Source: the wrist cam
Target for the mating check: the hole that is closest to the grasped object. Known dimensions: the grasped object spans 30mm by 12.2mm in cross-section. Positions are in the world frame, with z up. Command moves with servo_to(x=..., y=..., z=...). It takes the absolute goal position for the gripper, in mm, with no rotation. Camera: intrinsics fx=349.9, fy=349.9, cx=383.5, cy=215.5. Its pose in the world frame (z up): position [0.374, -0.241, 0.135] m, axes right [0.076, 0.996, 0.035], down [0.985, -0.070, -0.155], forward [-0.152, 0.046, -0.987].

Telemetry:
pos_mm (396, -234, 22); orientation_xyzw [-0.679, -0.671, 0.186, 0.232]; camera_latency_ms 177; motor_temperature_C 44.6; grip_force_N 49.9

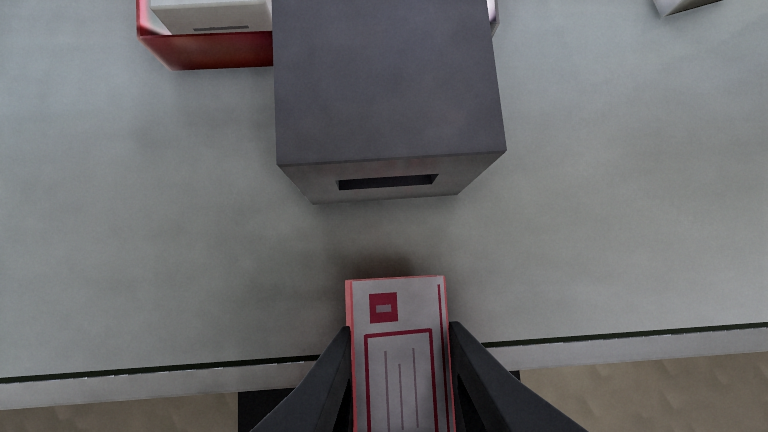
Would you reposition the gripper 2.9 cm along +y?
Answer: servo_to(x=396, y=-205, z=22)
